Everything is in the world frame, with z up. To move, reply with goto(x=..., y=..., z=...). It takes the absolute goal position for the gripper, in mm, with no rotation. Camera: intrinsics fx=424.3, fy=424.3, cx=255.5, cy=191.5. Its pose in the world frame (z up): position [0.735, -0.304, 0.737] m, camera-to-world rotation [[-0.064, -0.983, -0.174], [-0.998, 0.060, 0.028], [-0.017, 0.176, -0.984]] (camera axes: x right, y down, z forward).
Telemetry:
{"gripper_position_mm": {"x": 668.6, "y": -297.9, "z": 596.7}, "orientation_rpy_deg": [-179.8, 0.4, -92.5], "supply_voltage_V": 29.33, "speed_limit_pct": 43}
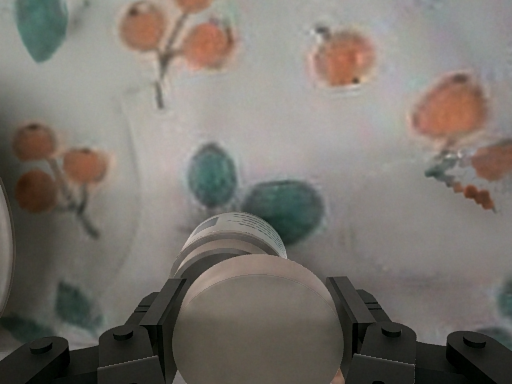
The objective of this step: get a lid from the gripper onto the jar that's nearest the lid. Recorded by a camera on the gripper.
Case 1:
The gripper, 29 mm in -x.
goto(x=639.6, y=-297.9, z=596.7)
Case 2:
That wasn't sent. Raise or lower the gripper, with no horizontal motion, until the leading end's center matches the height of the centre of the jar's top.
goto(x=668.6, y=-297.9, z=582.8)
